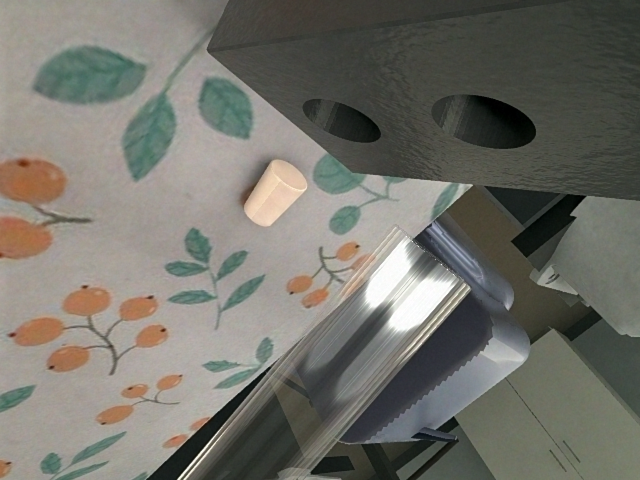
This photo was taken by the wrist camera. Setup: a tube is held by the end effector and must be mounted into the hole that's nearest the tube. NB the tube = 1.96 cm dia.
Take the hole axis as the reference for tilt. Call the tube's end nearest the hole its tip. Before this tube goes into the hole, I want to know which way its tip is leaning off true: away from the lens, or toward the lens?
Toward the lens
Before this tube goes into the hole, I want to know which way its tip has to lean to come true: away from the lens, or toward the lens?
Away from the lens
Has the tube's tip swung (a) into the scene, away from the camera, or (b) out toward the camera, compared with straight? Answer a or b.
b
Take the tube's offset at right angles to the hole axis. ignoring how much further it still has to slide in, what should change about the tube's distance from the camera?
make it closer
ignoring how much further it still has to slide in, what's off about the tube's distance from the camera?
it's too far
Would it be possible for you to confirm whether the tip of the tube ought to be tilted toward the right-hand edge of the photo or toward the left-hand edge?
It ought to be tilted toward the left-hand edge.
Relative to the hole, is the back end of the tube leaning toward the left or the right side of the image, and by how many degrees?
Toward the left side, 21 degrees
